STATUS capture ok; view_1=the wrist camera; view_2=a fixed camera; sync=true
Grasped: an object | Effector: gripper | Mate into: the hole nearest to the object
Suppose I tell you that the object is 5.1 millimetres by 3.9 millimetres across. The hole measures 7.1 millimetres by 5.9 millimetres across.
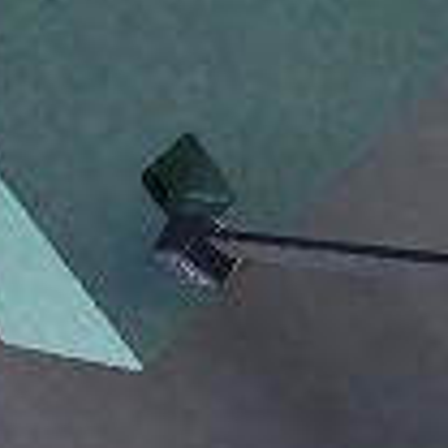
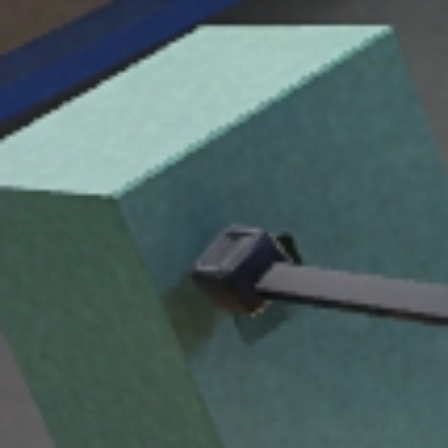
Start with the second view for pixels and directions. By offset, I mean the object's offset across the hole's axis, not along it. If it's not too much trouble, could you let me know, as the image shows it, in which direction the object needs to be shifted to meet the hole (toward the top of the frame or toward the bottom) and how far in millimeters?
Toward the bottom of the frame, 1.2 mm
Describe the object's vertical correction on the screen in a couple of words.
Move it down
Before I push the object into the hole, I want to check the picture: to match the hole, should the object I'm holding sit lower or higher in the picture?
lower
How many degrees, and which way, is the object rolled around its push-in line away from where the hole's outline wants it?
16° counterclockwise.
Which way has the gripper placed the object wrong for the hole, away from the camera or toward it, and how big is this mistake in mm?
Toward the camera, 4.5 mm.
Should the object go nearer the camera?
No
